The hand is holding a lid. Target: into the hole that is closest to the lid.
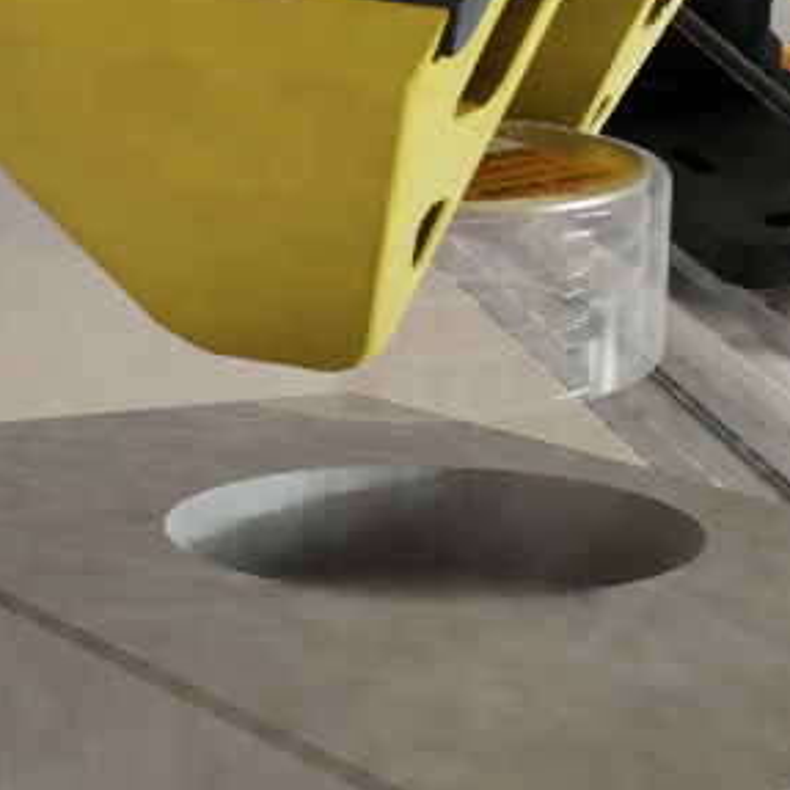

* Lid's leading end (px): (423, 339)
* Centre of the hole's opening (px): (442, 522)
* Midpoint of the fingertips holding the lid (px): (374, 294)
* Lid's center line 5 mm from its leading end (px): (425, 278)
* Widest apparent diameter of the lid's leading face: 494 px
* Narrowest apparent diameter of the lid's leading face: 148 px
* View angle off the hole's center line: 76°
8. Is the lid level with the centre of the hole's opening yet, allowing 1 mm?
No
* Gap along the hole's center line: 14.5 mm
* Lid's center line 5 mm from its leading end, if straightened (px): (427, 277)
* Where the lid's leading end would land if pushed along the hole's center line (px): (410, 519)
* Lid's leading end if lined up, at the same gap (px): (455, 341)
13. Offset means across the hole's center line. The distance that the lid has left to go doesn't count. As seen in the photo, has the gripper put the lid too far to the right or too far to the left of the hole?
It has put it too far to the left.
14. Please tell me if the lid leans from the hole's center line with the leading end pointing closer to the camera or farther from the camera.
Farther
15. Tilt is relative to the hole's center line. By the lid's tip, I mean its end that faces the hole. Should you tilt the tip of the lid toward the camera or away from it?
toward
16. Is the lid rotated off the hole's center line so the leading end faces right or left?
Right
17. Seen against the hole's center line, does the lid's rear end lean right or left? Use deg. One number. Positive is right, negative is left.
-2
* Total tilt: 10°
